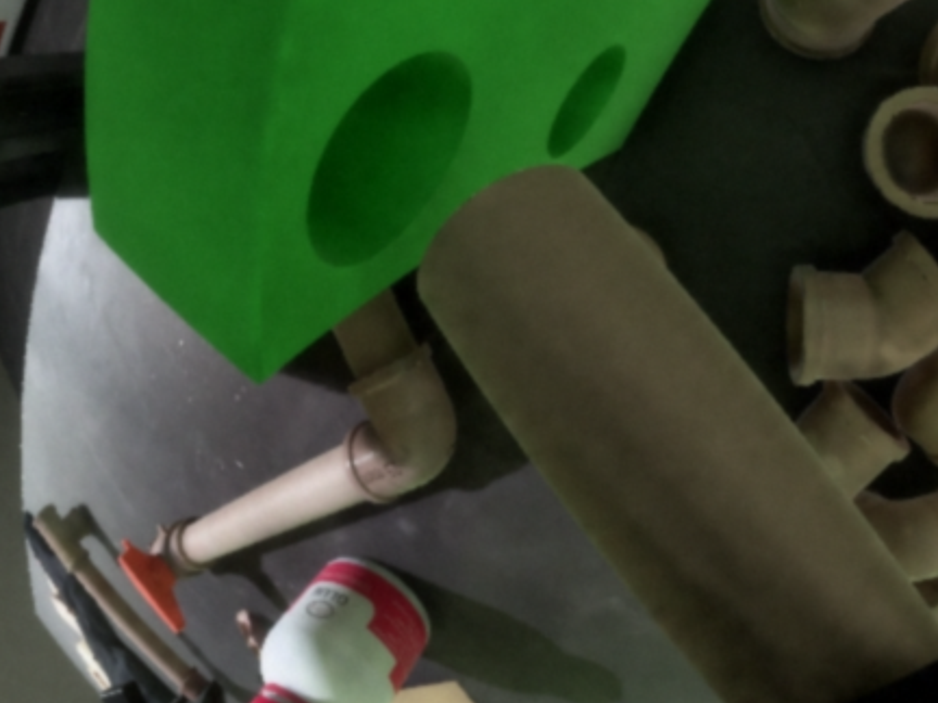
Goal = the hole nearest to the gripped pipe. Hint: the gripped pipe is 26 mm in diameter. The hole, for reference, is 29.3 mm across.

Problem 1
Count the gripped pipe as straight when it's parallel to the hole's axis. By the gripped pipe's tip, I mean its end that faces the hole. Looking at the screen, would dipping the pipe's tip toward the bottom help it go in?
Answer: Yes

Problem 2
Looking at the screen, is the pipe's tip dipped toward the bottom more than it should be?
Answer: No

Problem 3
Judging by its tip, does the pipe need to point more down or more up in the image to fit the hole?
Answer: down

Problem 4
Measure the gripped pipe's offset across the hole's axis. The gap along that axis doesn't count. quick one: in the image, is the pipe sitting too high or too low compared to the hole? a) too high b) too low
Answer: b

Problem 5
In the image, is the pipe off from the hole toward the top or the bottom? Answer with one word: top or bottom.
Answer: bottom

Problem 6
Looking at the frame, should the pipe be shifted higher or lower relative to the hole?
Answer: Higher

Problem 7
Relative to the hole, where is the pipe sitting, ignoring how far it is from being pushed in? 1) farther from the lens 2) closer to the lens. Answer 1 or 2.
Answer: 1

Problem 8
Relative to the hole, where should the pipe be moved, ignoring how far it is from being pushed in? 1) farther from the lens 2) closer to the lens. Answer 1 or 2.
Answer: 2

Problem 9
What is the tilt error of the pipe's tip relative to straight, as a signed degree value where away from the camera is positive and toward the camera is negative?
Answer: +16°
